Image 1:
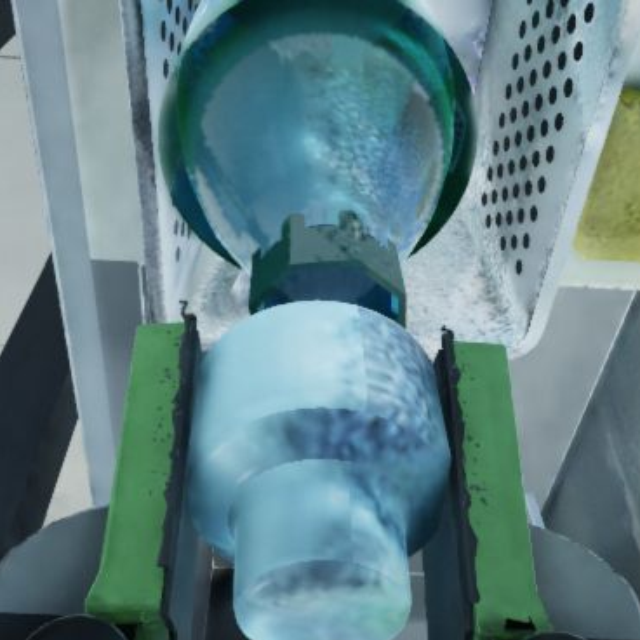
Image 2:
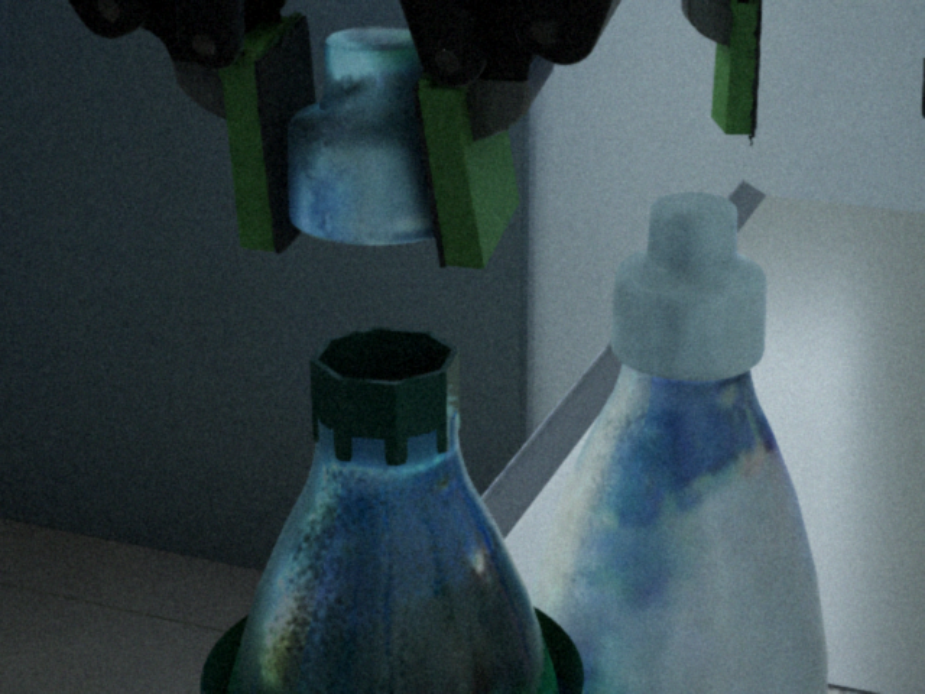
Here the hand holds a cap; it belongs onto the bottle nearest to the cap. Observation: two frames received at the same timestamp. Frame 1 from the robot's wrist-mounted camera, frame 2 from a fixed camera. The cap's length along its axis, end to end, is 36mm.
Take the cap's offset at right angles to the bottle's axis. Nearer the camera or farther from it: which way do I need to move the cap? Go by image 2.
Nearer the camera.
